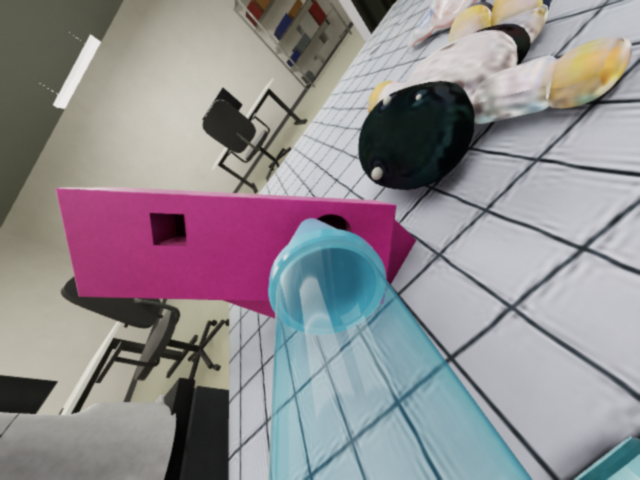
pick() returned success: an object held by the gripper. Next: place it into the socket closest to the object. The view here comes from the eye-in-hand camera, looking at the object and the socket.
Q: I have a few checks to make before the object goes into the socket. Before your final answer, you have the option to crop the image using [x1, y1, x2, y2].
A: [200, 160, 370, 330]
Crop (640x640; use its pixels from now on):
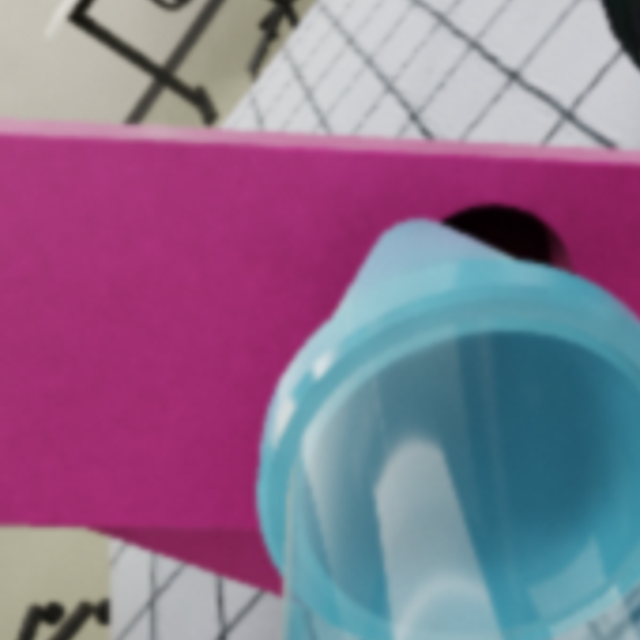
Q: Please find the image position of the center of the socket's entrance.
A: (491, 288)
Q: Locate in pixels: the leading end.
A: (417, 262)
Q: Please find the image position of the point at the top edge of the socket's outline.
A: (492, 204)
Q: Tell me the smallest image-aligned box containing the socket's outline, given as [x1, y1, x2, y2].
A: [407, 204, 575, 368]
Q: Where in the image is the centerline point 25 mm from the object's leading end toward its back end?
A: (446, 358)
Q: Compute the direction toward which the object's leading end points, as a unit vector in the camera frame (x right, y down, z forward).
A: [-0.15, -0.41, 0.90]
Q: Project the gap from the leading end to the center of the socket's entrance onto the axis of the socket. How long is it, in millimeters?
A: Unclear when looking along the axis: about 0 to 4 mm. A look from the side would settle it.
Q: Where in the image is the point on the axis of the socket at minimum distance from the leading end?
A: (493, 291)
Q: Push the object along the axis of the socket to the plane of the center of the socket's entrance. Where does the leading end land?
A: (417, 259)
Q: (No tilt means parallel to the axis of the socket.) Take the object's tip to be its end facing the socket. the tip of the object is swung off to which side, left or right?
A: left
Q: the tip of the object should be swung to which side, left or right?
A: right
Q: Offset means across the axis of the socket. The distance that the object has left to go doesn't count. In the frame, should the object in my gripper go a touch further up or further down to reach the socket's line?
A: down
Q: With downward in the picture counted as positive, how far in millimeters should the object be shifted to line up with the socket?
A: +3.7 mm
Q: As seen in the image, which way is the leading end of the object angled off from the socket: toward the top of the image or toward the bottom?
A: top
